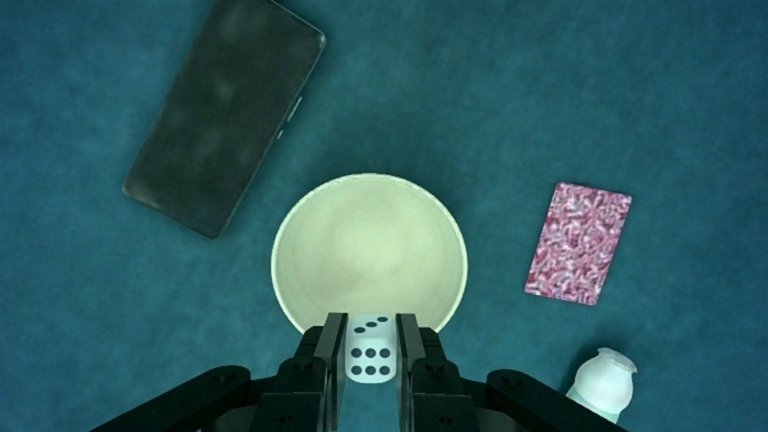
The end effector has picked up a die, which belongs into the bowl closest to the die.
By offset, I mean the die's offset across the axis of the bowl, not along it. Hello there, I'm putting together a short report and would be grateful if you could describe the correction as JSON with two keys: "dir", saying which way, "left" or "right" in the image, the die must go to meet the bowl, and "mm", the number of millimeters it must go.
{"dir": "left", "mm": 1.5}
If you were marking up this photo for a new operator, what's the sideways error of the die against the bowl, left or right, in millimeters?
Right, 1.5 mm
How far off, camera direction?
12.0 mm too close to the camera.
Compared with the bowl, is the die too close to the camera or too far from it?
Too close
